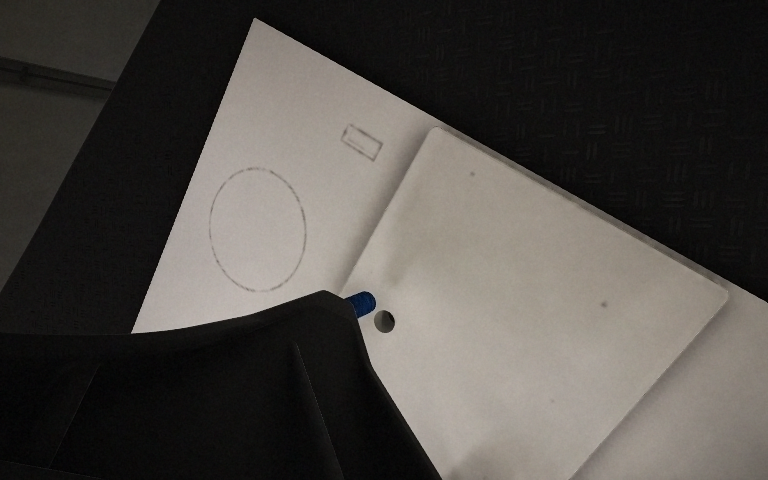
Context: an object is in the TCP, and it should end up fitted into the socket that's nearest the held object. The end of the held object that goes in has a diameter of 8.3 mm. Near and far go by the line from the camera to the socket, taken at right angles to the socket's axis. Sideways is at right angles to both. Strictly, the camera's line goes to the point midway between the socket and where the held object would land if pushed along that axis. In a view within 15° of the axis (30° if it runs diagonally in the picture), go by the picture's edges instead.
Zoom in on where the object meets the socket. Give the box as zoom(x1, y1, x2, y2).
zoom(300, 200, 440, 340)
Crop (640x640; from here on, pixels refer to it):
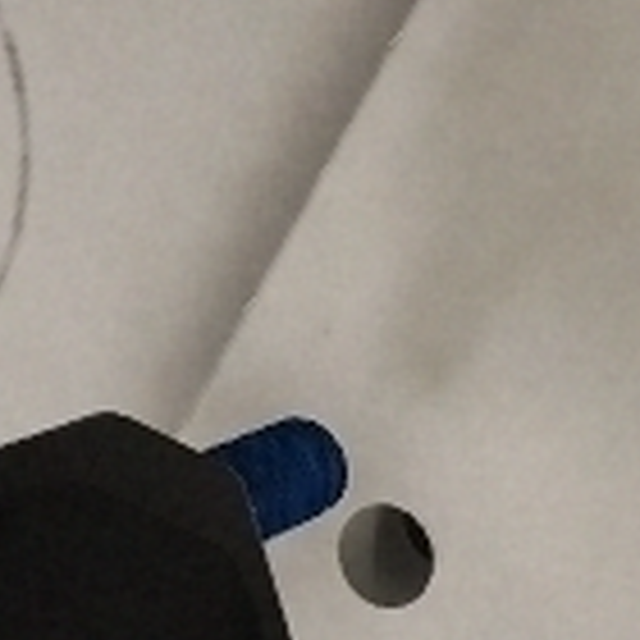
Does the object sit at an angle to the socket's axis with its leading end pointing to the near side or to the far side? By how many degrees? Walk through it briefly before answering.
Leading end at [304, 466]
10 mm back along its center line: [236, 495]
If it were straight, that would be at [244, 492]
The difference has a component of 8.1 px to the far side
At about 11.19 px/mm, that's 8.1 / 11.19 = 0.7 mm
Its rear end leans asin(0.7 / 10) = 4° that way, so its leading end points to the near side
Answer: 4° to the near side
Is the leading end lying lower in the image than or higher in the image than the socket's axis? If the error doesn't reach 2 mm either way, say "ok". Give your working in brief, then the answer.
Leading end at [304, 466], socket at [384, 556]
Gap along the axis ≈ 12.2 mm
Pushed straight in, it lands at [368, 437]
Its miss has a component of 112.7 px toward the top of the picture
Scale that way ≈ 11.61 px/mm
Offset = 112.7 / 11.61 = 9.7 mm
Answer: higher
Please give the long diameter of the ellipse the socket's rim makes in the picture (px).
105
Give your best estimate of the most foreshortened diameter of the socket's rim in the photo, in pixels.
91
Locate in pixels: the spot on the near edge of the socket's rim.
[425, 535]
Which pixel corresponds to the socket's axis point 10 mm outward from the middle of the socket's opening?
[333, 585]
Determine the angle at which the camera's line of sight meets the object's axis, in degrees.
34
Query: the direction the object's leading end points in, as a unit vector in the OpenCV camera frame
[0.48, -0.10, 0.87]
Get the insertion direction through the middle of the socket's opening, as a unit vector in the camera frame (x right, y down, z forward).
[0.42, -0.07, 0.90]
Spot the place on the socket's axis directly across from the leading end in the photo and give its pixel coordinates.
[320, 592]
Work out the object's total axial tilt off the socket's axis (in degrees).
4
